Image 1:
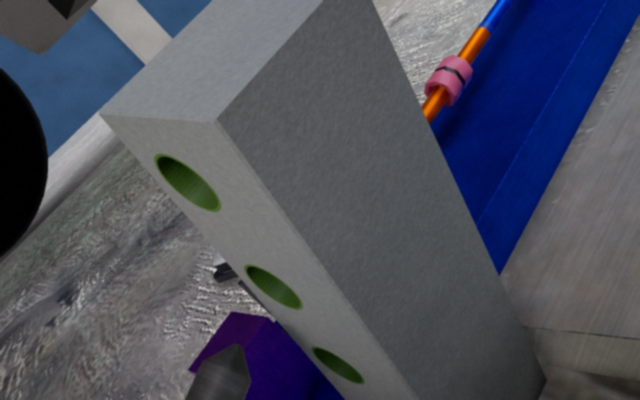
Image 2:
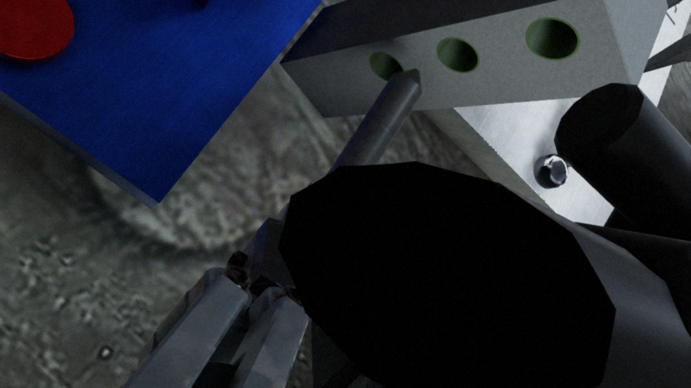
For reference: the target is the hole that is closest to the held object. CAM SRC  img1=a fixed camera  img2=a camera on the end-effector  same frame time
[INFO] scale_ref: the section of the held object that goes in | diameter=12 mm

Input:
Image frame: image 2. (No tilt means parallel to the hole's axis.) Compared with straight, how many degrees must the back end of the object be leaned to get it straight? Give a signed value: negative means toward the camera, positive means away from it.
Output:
-13°
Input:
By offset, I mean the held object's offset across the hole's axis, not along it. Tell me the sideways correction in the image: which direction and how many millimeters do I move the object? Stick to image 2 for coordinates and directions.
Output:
Right, 9.4 mm
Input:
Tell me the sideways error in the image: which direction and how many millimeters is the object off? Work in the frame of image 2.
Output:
Left, 9.4 mm
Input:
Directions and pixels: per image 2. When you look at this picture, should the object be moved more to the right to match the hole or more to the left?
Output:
right
